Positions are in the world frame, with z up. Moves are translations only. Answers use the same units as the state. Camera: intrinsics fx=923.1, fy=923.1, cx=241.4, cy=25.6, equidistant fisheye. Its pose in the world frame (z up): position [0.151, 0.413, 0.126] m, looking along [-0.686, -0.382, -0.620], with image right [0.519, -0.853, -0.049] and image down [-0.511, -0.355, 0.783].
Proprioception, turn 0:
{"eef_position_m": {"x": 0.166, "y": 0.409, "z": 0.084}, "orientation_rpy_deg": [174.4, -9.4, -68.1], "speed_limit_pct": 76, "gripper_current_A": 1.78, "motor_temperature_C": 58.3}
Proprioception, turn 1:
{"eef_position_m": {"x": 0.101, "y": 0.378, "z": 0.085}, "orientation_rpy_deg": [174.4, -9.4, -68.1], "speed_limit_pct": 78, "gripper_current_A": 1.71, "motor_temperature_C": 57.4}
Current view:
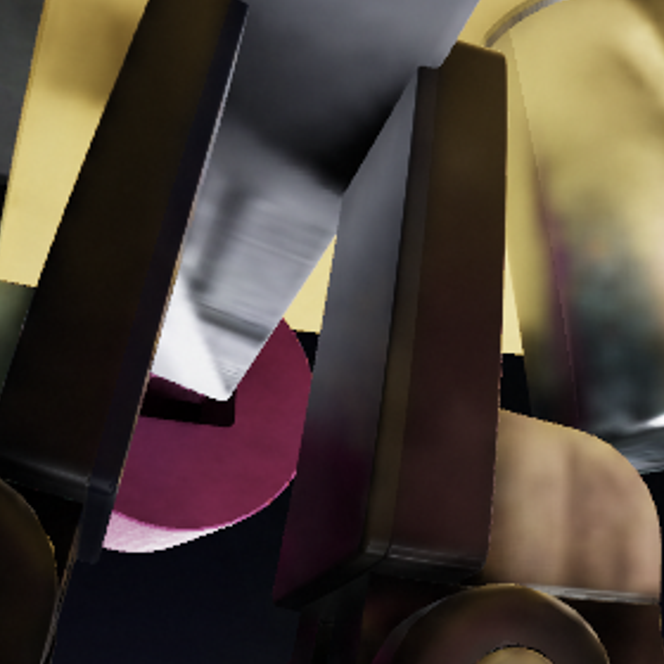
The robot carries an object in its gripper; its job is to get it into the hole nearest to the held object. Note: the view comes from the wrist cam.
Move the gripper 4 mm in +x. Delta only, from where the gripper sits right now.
{"x": 0.004, "y": 0.000, "z": 0.000}
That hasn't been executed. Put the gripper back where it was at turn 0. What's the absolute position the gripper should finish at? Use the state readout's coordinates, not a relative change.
{"x": 0.166, "y": 0.409, "z": 0.084}
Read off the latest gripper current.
1.71 A
